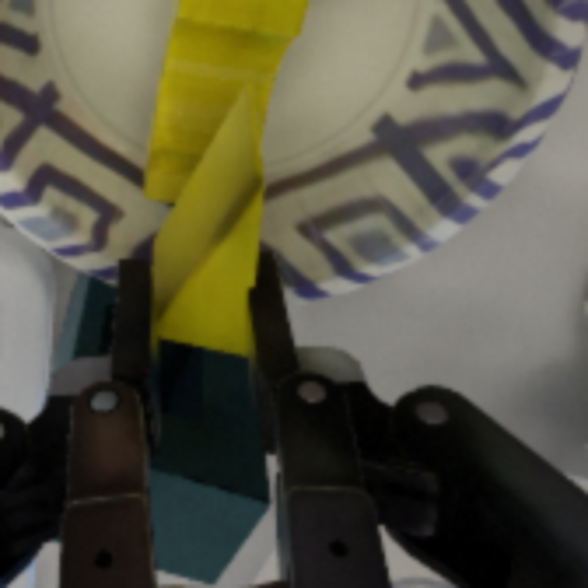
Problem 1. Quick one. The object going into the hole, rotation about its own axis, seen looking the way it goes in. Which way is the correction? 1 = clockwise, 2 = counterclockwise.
1
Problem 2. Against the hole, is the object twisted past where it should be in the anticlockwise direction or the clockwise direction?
anticlockwise
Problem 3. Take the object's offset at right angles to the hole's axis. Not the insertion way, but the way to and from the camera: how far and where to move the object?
8.0 mm closer to the camera
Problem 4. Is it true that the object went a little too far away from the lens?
Yes
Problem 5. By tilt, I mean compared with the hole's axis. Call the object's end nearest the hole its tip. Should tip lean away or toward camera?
toward
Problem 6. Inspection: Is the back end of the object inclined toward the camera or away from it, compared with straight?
The back end is inclined 14.8° toward the camera.
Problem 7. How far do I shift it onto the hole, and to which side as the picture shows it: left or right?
2.9 mm to the left
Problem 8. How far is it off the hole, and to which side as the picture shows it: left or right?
2.9 mm to the right
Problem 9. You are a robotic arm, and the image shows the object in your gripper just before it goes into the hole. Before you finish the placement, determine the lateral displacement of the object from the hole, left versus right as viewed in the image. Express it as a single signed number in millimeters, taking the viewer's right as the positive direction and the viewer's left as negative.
+2.9 mm
